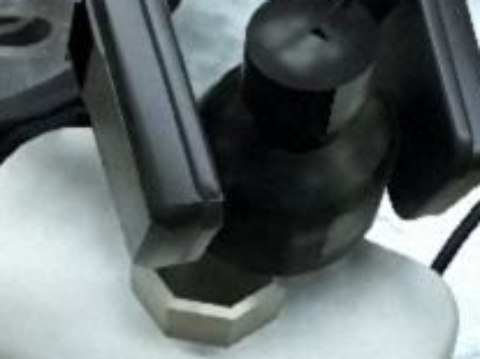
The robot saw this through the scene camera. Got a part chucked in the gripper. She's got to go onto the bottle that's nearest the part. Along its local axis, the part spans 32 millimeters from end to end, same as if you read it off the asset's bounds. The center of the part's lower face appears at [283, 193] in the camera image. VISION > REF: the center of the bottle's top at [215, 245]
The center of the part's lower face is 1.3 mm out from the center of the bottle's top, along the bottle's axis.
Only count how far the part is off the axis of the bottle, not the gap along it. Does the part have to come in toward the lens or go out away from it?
in
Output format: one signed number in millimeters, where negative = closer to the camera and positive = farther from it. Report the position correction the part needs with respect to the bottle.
-8
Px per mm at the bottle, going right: 8.4
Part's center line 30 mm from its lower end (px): [314, 40]
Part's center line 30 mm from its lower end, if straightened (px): [318, 40]
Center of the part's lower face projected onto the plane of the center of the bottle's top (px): [282, 199]
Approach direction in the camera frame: [-0.21, 0.51, 0.84]
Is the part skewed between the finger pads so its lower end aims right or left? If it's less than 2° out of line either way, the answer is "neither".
Right
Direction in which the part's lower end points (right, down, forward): [-0.19, 0.50, 0.84]
